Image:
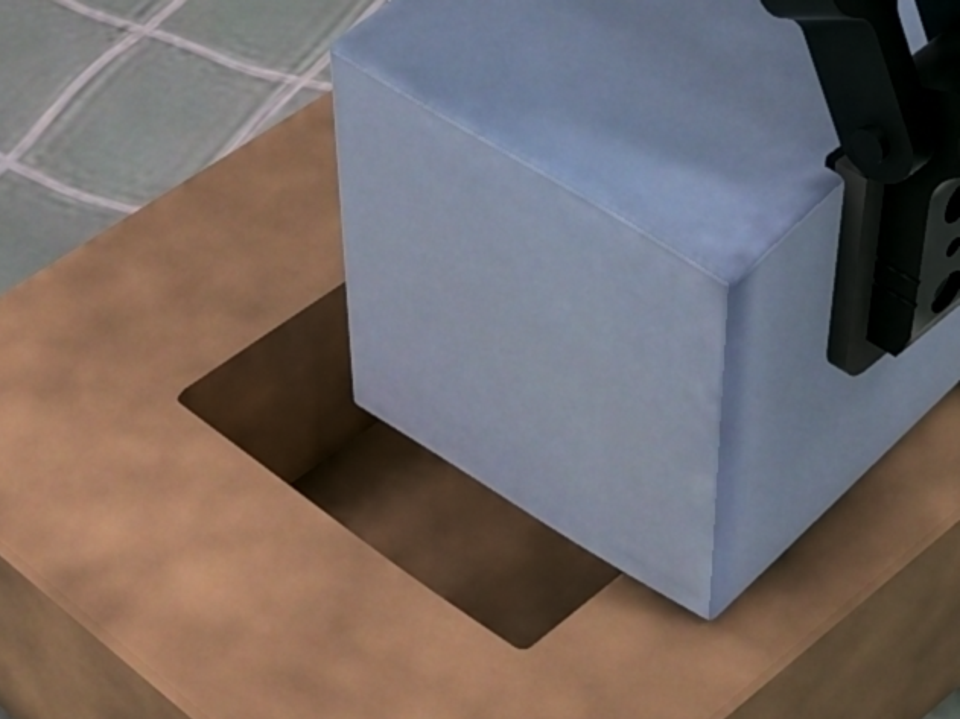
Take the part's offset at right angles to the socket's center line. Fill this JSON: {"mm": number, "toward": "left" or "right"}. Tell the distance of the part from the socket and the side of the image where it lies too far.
{"mm": 24.0, "toward": "right"}
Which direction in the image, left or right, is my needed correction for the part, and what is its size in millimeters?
Left, 24.0 mm
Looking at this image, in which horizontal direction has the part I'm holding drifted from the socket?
To the right.
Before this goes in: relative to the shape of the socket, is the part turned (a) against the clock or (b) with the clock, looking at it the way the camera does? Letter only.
a
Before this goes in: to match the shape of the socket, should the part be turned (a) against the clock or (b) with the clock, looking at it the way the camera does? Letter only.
b
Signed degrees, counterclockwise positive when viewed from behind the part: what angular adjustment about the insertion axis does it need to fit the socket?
-3
